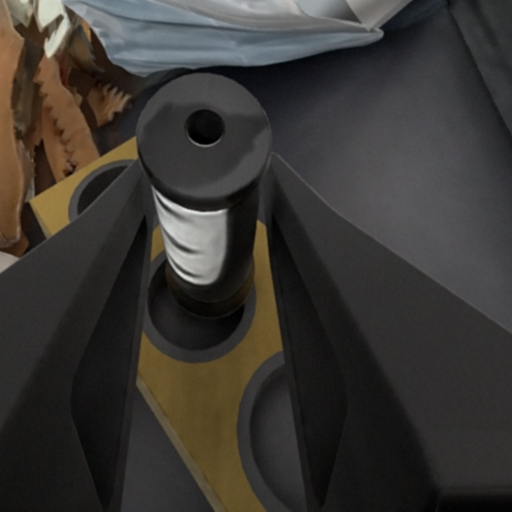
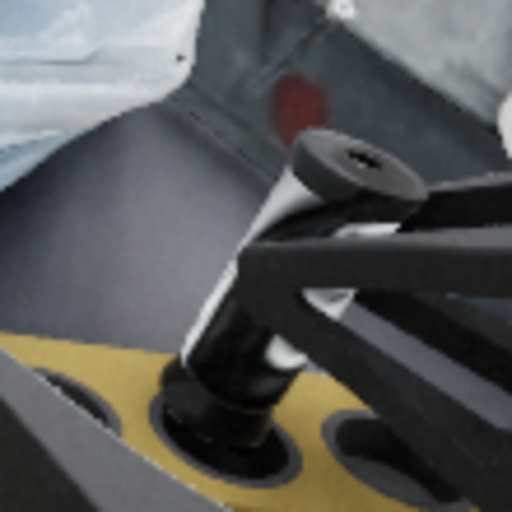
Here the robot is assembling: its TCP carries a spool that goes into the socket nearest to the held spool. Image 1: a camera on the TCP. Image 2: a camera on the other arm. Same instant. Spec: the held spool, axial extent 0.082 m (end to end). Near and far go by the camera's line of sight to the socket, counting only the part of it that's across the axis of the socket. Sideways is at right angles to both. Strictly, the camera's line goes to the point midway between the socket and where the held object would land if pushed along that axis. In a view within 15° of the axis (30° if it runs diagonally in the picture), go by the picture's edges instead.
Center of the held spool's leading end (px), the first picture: (210, 270)
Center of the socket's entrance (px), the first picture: (196, 293)
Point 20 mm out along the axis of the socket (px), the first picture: (194, 262)
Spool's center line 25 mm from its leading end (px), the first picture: (209, 241)
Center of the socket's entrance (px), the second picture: (222, 434)
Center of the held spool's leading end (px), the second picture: (209, 408)
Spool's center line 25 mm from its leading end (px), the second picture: (252, 340)
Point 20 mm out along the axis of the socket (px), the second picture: (247, 374)
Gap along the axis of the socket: 0.0022 m
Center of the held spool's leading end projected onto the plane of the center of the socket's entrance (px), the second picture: (206, 415)
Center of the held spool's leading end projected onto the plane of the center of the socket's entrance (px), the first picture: (210, 273)
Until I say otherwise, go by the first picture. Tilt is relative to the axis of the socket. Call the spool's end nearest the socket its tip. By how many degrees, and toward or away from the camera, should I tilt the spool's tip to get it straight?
8 degrees, toward the camera.
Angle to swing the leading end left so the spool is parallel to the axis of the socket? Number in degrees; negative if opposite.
0
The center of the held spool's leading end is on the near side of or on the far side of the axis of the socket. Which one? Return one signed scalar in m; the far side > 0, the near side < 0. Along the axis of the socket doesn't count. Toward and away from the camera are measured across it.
0.0060
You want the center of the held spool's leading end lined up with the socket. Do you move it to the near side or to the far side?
Near side
